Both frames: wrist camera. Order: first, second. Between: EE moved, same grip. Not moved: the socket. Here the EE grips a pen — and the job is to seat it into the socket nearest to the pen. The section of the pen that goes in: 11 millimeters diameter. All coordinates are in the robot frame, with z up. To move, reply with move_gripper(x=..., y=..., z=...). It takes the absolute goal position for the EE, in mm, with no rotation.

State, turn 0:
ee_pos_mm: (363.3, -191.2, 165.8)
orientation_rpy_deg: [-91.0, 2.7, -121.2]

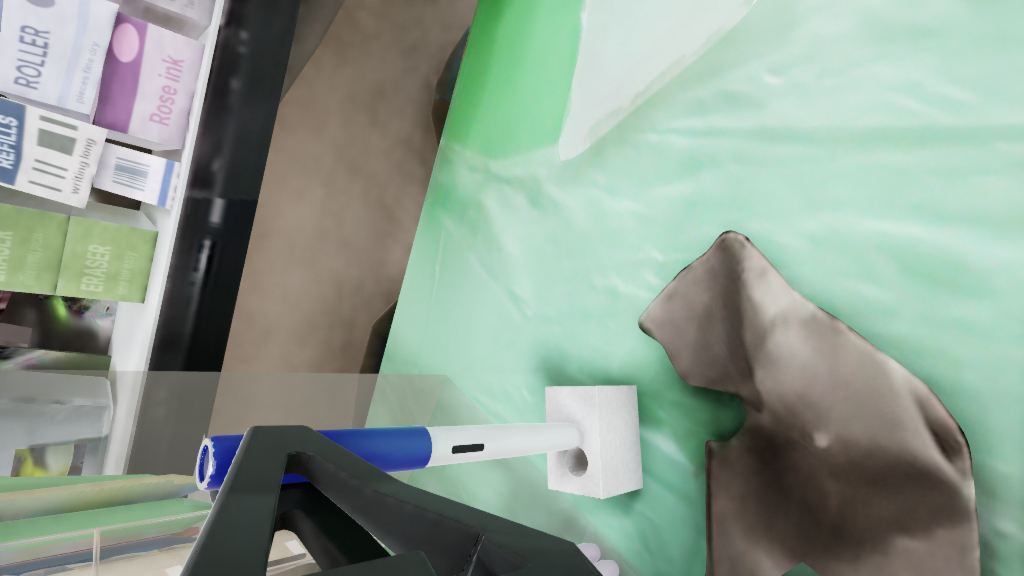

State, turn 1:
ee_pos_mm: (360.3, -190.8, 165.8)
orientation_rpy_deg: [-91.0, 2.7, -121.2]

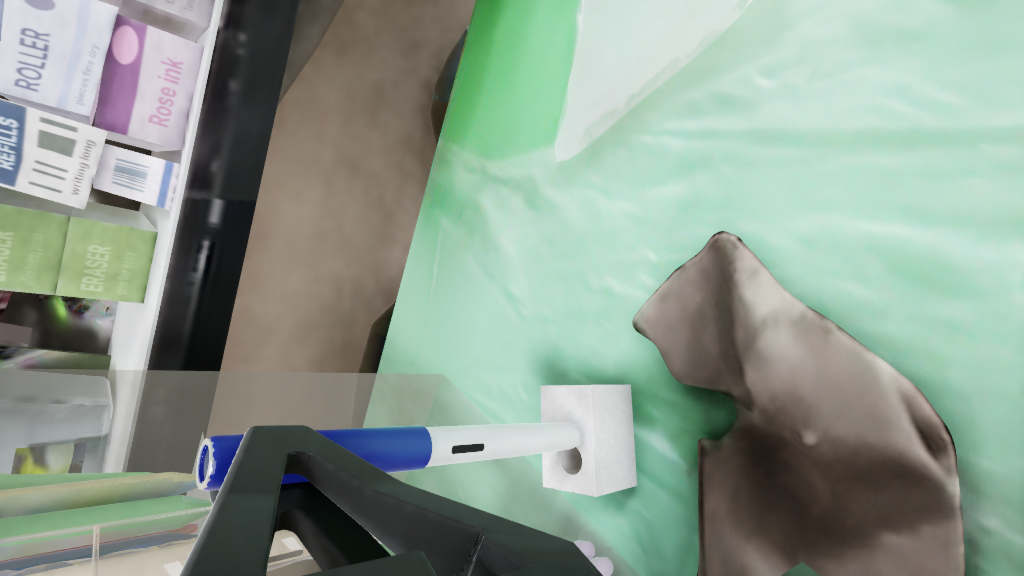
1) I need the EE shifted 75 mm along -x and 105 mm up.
move_gripper(x=285.3, y=-190.8, z=270.8)
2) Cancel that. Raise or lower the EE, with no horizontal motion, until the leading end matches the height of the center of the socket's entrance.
move_gripper(x=360.3, y=-190.8, z=164.4)
